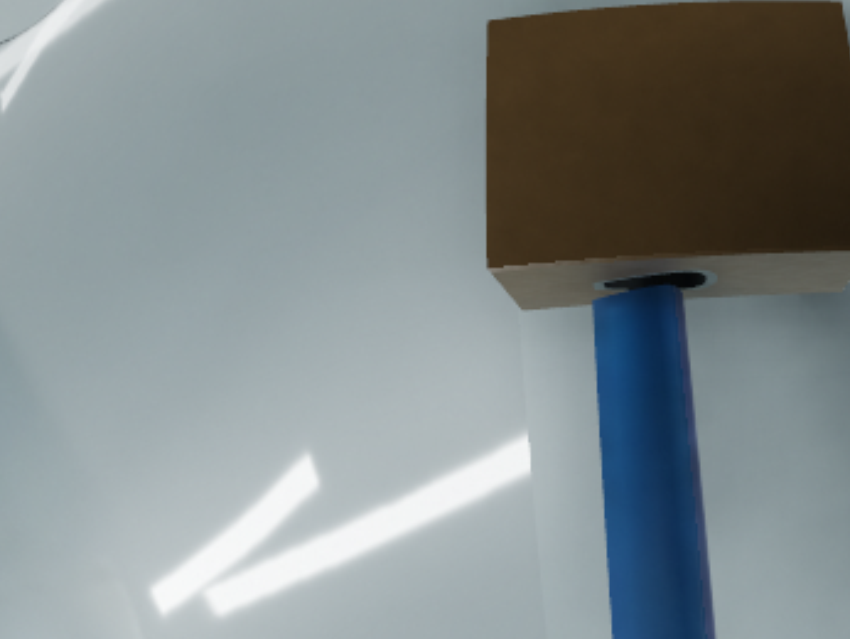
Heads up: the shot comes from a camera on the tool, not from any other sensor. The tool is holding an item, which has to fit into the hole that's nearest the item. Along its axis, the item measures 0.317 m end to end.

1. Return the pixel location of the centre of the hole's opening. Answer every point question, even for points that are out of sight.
(655, 282)
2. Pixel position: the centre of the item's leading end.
(638, 300)
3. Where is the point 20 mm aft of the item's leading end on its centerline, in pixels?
(648, 429)
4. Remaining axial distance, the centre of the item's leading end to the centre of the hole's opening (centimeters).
0.3 cm
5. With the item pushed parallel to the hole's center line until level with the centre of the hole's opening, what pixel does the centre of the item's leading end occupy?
(637, 279)
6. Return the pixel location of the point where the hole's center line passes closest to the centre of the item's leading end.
(656, 302)
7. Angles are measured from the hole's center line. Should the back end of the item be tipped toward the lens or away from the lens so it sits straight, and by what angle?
Away from the lens, 15°
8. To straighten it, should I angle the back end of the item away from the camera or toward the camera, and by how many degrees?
Away from the camera, 15 degrees
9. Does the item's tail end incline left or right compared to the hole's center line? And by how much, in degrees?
1 deg right
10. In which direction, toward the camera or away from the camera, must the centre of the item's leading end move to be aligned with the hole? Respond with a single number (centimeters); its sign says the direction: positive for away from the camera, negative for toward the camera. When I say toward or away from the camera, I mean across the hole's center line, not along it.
0.2
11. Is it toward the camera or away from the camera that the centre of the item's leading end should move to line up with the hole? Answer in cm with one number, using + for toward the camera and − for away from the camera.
-0.2
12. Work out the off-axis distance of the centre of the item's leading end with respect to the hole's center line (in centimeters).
0.3
